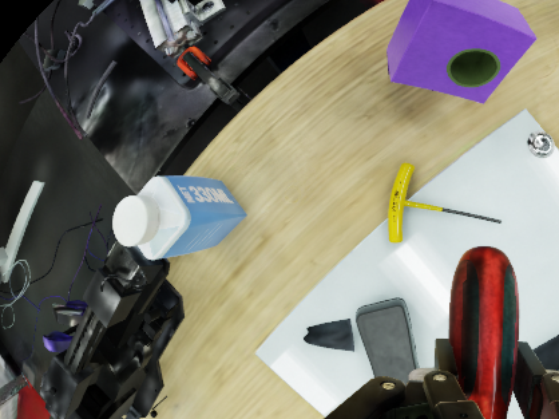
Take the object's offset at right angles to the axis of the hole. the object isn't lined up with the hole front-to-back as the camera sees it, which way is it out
forward, toward the camera
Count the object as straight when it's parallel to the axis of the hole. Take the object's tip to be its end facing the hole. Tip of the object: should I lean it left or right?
Left.
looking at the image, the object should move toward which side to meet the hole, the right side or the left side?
the right side
